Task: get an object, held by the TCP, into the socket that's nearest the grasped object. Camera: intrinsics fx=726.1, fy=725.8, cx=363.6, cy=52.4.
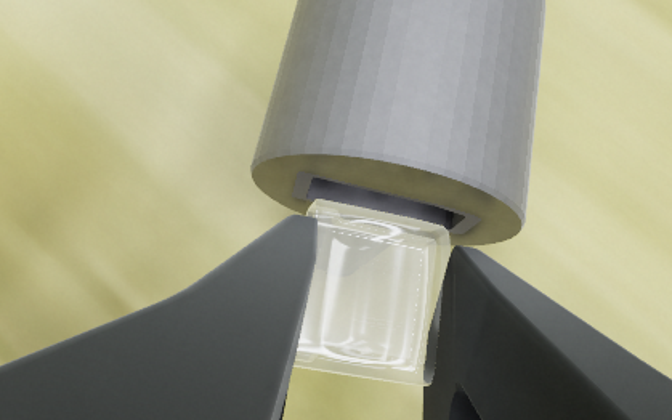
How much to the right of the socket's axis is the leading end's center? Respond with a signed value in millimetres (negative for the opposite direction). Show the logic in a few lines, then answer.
Leading end at [378, 216], socket at [384, 205]
Gap along the axis ≈ 1.7 mm
Pushed straight in, it lands at [381, 201]
Its miss has a component of 3.4 px to the left
Scale that way ≈ 8.72 px/mm
Offset = 3.4 / 8.72 = 0.4 mm
Final answer: -0.4
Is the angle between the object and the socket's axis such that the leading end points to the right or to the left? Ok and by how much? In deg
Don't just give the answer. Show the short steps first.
Leading end at [378, 216]
10 mm back along its center line: [366, 308]
If it were straight, that would be at [361, 307]
The difference has a component of 5.0 px to the right
At about 9.38 px/mm, that's 5.0 / 9.38 = 0.5 mm
Its back end leans asin(0.5 / 10) = 3° that way, so its leading end points to the left
Final answer: 3 deg left
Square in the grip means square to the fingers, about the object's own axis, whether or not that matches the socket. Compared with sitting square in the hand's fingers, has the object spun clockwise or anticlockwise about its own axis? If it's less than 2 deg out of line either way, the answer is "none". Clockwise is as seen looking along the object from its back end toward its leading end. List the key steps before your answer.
Across its leading end, its midline runs from [311, 202] to [443, 229]
Square in the fingers, that would run from [311, 204] to [445, 227]
So it's rolled about 6° clockwise
Final answer: Clockwise
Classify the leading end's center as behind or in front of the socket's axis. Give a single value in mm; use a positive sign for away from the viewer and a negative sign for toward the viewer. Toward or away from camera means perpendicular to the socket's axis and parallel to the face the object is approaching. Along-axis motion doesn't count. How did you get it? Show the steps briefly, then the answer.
Leading end at [378, 216], socket at [384, 205]
Gap along the axis ≈ 1.7 mm
Pushed straight in, it lands at [381, 201]
Its miss has a component of 3.7 px toward the viewer
Scale that way ≈ 2.38 px/mm
Offset = 3.7 / 2.38 = 1.6 mm
Final answer: -1.6
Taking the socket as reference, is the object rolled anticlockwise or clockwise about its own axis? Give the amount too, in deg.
5 deg clockwise
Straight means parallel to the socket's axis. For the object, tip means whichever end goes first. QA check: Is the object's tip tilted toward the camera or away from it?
The tip is tilted 2° toward the camera.
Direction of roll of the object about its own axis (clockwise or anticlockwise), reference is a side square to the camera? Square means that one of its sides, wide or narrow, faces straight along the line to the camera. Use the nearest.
Clockwise
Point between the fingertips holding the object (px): [372, 283]
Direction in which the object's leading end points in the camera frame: [0.14, -0.89, 0.43]
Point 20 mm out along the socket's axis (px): [348, 392]
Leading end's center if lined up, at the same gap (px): [381, 220]
